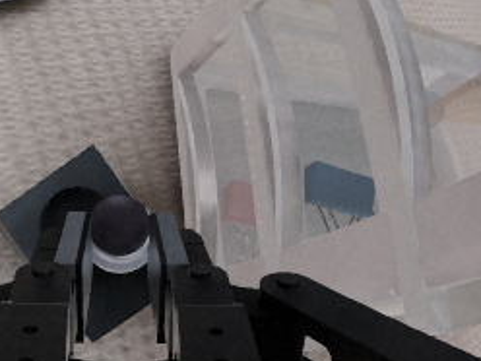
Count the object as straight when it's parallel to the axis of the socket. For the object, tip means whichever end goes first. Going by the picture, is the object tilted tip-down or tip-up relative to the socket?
tip-down

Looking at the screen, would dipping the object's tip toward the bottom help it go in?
No

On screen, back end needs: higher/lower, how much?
Lower, 20°

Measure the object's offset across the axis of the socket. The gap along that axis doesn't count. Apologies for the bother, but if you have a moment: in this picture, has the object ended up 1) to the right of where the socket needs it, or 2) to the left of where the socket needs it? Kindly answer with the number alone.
1

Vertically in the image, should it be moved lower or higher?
Higher
